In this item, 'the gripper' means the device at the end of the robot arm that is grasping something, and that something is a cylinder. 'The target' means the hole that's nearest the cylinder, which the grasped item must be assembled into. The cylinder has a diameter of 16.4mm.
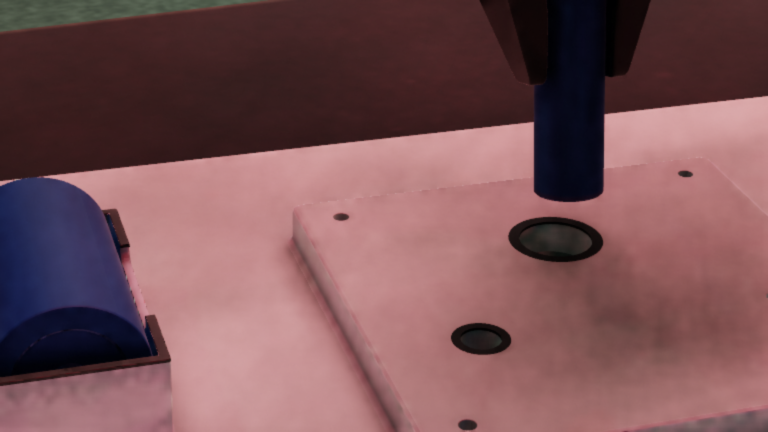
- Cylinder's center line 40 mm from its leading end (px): (569, 25)
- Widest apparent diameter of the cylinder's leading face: 70 px
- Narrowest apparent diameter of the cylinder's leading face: 21 px
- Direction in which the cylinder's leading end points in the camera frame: [0.03, 0.95, 0.31]
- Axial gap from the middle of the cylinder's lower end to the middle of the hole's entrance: 8.5 mm
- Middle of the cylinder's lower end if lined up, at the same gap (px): (557, 206)
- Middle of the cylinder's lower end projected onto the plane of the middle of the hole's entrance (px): (566, 223)
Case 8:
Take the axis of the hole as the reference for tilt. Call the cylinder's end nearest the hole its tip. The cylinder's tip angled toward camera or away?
toward
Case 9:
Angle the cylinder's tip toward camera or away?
away
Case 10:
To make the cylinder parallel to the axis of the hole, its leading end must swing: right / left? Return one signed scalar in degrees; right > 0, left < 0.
-4
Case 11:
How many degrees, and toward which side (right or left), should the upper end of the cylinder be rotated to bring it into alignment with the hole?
4° to the right
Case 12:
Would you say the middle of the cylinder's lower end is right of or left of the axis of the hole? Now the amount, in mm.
Right, 2.2 mm
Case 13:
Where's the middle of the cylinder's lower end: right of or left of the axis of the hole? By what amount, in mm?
Right, 2.2 mm
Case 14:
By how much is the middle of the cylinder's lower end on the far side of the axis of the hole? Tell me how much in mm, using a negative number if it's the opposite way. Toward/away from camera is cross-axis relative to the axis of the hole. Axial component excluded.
8.0
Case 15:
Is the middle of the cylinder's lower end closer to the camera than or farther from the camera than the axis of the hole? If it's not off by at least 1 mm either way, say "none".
Farther
